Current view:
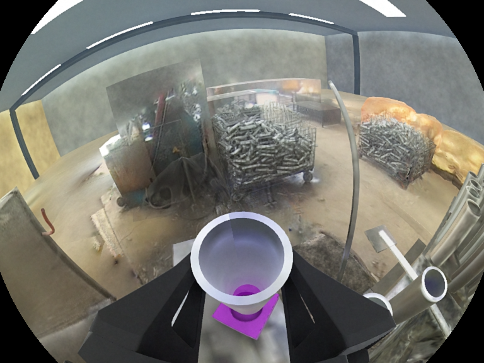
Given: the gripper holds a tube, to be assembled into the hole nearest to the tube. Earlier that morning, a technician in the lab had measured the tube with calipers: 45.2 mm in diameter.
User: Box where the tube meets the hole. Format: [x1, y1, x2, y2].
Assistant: [160, 180, 320, 340]
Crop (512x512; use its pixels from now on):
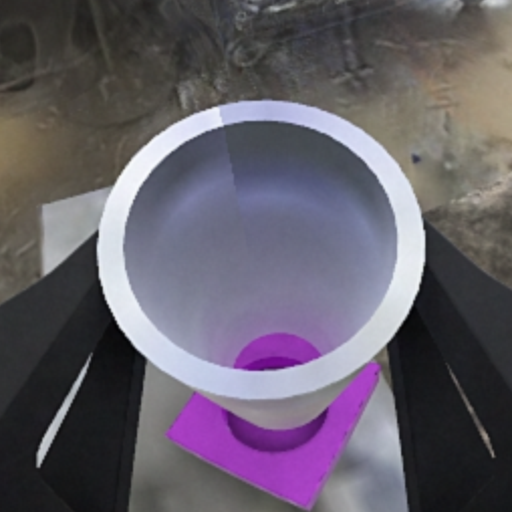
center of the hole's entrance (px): [274, 403]
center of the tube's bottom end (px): [279, 376]
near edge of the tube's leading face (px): [299, 426]
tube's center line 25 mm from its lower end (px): [278, 368]
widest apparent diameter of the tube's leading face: 114 px
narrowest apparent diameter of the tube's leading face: 105 px
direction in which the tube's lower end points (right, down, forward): [0.04, 0.70, 0.72]
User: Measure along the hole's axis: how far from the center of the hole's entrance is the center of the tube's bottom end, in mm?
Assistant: Can't tell exactly at this size: roughly 6 to 33 mm. A closer look would help.
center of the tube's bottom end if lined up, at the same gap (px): [268, 388]
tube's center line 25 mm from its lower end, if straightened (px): [272, 356]
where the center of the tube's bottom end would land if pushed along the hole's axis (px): [285, 392]
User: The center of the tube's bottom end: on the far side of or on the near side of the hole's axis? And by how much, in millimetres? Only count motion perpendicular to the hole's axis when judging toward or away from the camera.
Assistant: far side, 3.3 mm
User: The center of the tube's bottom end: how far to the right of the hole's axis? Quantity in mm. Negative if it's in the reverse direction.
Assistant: 5.8
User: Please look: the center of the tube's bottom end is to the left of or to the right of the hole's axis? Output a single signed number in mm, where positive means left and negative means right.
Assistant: -5.8
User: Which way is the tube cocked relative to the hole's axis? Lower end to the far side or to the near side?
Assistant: far side
